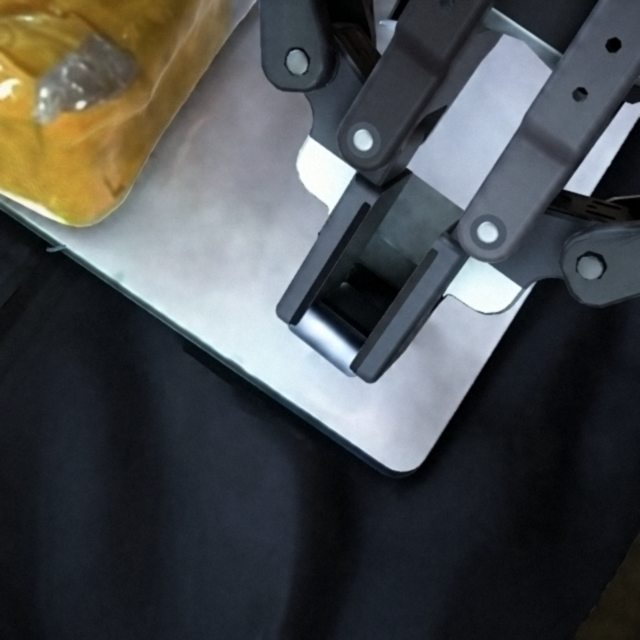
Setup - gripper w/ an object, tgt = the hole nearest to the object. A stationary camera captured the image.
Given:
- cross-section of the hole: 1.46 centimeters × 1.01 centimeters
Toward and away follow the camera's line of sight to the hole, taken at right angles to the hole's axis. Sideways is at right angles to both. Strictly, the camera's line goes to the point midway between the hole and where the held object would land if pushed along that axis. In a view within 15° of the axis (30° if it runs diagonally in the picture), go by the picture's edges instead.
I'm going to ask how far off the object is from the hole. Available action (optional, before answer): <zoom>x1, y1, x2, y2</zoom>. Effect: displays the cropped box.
<zoom>250, 220, 480, 450</zoom>
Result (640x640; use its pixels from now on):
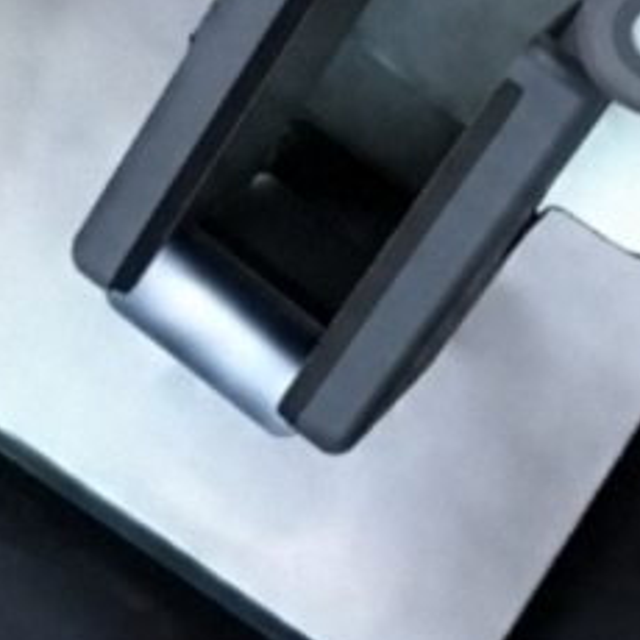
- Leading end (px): (297, 249)
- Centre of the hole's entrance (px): (344, 203)
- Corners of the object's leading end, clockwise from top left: (264, 164), (387, 260), (330, 334), (209, 239)
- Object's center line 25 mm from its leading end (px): (209, 336)
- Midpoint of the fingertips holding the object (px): (248, 316)
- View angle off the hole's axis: 42.4°
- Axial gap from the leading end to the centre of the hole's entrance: 3.1 mm
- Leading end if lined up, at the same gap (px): (327, 221)
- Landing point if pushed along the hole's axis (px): (314, 231)
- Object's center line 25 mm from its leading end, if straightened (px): (148, 414)
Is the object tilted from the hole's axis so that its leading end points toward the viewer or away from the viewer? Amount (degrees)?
Away, 22.0°
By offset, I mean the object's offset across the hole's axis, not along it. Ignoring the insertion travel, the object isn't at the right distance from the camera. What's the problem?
It's too far from the camera.
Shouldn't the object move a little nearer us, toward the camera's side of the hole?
Yes
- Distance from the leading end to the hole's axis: 4.7 mm
